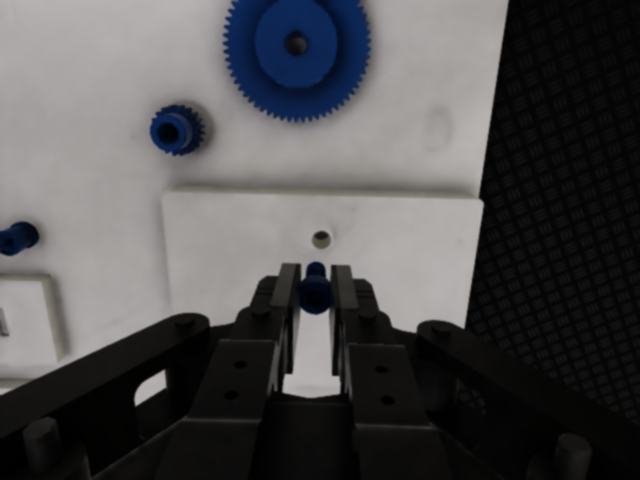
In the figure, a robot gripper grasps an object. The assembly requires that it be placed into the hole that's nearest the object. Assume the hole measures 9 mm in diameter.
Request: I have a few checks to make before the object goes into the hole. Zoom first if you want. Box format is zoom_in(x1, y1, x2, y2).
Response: zoom_in(250, 210, 370, 330)
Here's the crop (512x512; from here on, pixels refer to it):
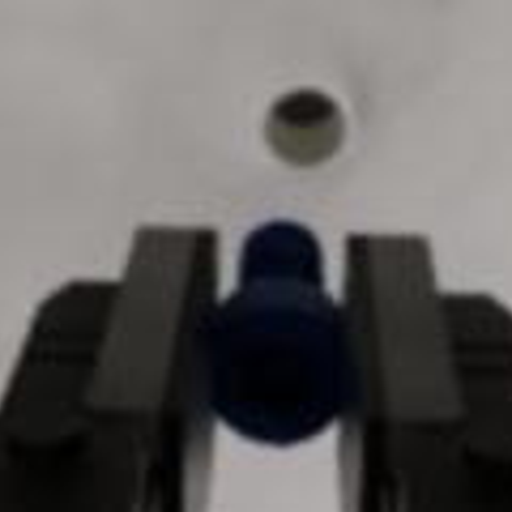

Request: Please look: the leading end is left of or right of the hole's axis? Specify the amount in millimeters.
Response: Left, 3 mm

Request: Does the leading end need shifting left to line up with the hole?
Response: No

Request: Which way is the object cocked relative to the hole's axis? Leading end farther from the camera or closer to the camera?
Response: Farther
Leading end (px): (281, 256)
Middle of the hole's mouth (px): (304, 128)
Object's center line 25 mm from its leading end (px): (278, 364)
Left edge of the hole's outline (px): (264, 129)
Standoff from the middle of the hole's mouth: 32 mm
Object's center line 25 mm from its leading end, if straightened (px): (281, 375)
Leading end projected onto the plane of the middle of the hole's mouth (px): (280, 144)
